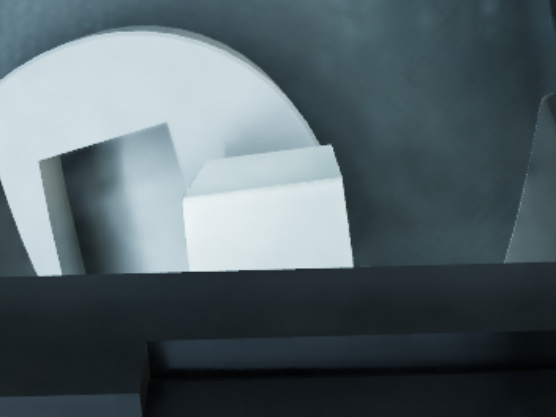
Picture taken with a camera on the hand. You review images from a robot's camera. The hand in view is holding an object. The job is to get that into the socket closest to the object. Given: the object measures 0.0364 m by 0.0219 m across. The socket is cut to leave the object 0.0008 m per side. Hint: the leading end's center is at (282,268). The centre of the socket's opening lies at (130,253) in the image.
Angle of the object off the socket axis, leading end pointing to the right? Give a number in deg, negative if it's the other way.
5
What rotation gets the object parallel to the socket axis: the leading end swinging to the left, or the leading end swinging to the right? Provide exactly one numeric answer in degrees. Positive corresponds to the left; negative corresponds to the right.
5
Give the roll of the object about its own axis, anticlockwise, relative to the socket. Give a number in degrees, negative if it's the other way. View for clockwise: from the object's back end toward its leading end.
-9
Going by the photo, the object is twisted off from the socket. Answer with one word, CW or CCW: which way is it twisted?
CW
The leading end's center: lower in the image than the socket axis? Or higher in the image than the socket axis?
lower
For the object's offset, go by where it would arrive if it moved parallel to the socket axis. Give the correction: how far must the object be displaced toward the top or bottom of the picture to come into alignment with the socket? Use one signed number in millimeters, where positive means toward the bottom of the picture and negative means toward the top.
-0.9 mm
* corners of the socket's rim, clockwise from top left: (35,161), (169,121), (226,347), (89,393)
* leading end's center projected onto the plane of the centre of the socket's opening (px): (278,256)
